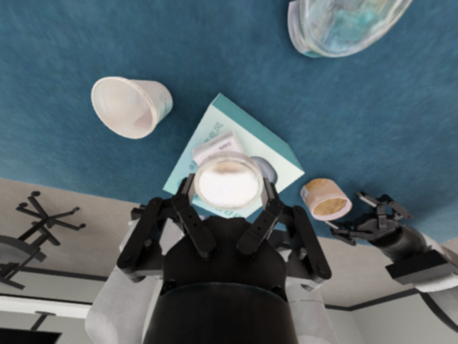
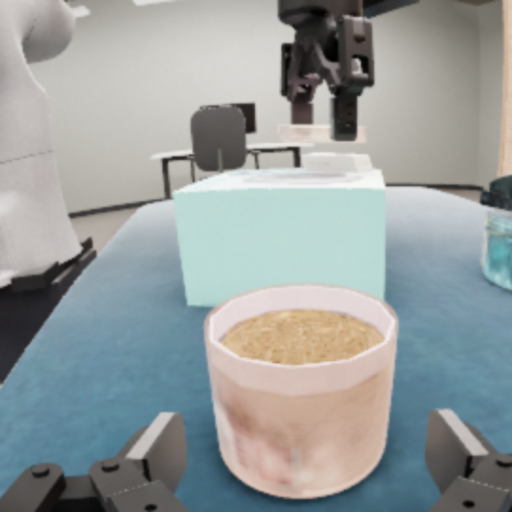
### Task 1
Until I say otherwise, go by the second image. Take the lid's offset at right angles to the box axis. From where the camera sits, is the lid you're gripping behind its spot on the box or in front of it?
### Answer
Behind
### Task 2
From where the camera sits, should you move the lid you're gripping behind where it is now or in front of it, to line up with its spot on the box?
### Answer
In front
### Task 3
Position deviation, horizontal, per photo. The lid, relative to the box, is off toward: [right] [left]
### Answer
Right
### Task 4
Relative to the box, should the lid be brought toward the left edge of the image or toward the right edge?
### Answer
It should be brought toward the left edge.
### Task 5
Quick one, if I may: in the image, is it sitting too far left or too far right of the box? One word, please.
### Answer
right
